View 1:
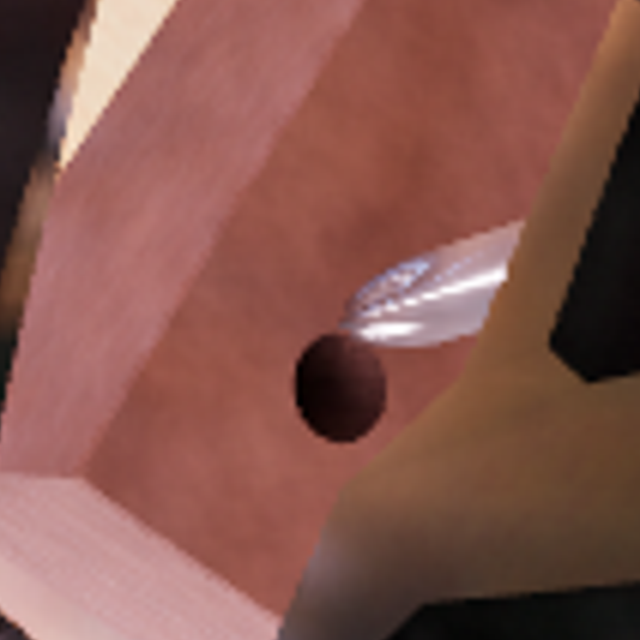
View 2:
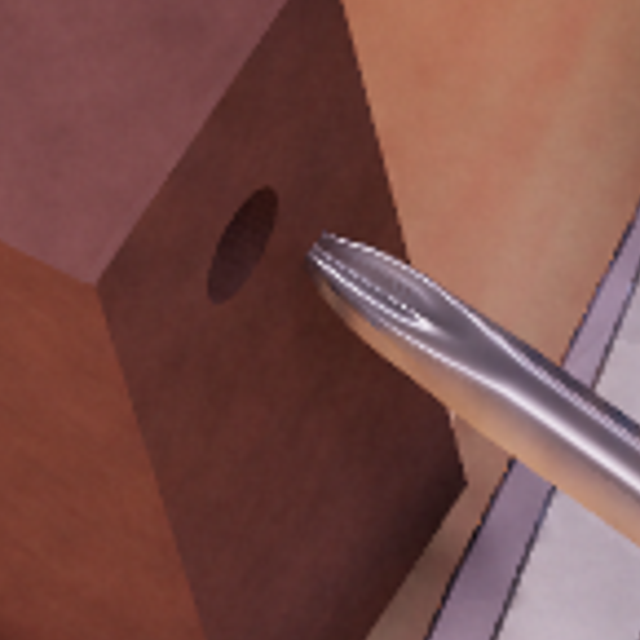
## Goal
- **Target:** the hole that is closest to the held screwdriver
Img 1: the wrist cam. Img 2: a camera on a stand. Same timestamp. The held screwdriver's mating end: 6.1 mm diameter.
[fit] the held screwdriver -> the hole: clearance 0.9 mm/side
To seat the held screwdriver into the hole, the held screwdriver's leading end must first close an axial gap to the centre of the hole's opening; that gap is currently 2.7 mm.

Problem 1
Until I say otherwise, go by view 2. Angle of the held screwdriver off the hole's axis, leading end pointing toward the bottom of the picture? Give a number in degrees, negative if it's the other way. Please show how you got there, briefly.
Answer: Leading end at (313,249)
20 mm back along its center line: (575,441)
If it were straight, that would be at (591,388)
The difference has a component of 54.4 px toward the bottom of the picture
At about 16.44 px/mm, that's 54.4 / 16.44 = 3.3 mm
Its back end leans asin(3.3 / 20) = 9° that way, so its leading end points toward the top of the picture
Final answer: -9
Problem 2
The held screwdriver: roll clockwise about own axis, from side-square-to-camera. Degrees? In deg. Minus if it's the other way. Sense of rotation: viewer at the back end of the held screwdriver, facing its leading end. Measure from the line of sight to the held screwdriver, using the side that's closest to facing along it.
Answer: 18
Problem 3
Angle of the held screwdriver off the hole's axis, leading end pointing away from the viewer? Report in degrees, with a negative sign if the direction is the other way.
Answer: -13
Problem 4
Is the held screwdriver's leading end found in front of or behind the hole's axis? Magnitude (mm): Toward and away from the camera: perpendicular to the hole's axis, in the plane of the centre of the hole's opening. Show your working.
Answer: View 2: leading end at (313,249), hole at (242,245)
View 1: leading end at (351,322), hole at (340,387)
Let g be the gap along the axis, d the offset away from view 2's camera, and s the offset downward in view 2
s ≈ -1.8 mm
In view 2 it looks 4.0 mm out along the axis: 0.94 g + 0.34 d = 4.0
In view 1 it looks -4.6 mm across the axis (down is positive): -0.96 d + 0.27 s = -4.6
Solving: g = 2.7 mm, d = 4.3 mm
Final answer: 4.3 mm behind
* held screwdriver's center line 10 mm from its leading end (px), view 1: (458,289)
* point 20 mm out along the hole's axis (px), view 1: (516,380)
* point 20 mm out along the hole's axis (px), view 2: (520,385)
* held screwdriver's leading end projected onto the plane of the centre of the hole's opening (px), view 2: (276,230)
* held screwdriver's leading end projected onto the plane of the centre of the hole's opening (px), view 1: (330,323)
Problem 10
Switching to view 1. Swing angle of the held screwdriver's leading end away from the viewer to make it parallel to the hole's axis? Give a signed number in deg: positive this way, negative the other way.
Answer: 13
